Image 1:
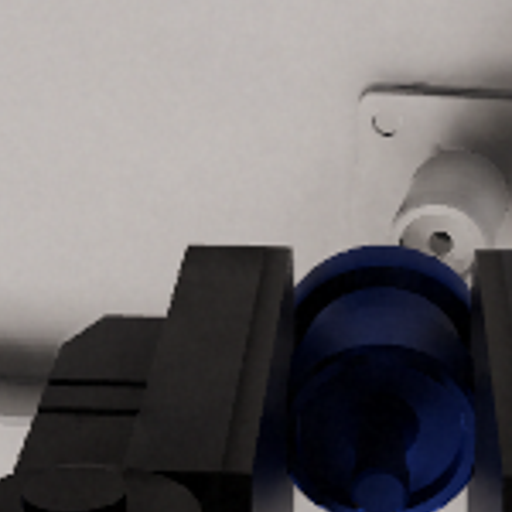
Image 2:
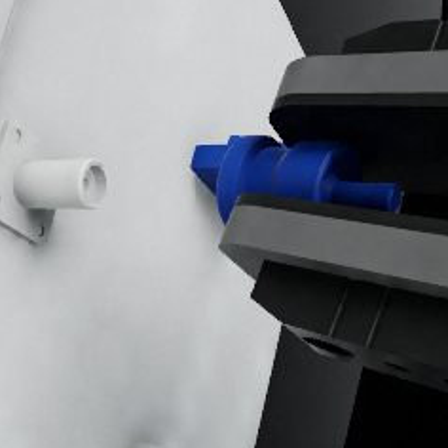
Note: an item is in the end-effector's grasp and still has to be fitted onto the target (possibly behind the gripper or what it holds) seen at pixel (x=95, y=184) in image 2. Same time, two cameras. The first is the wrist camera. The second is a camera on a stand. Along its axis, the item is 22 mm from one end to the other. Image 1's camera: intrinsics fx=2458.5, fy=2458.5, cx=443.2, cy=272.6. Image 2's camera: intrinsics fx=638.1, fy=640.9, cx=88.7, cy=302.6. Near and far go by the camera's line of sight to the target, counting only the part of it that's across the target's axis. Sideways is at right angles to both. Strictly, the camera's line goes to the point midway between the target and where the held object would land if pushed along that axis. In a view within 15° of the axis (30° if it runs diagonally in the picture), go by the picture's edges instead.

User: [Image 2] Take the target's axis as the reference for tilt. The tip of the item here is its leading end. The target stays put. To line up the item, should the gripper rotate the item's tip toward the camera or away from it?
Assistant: Rotate the tip 9° toward the camera.
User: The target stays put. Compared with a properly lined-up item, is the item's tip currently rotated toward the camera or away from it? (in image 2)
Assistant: The tip is rotated 9° away from the camera.
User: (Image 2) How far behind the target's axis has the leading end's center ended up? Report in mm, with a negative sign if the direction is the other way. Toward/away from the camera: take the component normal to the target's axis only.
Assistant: +2.1
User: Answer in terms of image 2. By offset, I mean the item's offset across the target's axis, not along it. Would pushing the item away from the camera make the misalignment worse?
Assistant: Yes
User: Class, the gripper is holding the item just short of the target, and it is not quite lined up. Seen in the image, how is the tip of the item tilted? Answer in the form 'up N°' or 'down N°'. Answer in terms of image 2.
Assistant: up 4°
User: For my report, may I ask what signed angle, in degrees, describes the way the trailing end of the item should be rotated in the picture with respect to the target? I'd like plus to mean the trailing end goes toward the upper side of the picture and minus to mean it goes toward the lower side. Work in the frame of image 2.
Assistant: +4°
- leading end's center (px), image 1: (382, 336)
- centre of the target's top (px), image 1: (437, 251)
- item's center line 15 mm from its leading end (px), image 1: (380, 442)
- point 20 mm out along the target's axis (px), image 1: (402, 337)
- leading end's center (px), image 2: (243, 185)
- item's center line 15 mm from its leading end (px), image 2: (343, 194)
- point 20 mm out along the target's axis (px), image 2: (203, 183)
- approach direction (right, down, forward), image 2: [-0.79, -0.11, 0.60]
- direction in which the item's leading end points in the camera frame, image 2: [-0.68, -0.20, 0.70]
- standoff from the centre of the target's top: 25.3 mm
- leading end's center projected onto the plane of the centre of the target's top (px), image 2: (102, 185)
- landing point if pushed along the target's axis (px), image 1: (428, 227)
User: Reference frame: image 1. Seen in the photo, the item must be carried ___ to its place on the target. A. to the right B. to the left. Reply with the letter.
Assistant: A
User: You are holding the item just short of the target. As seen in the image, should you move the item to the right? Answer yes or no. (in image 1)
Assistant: Yes
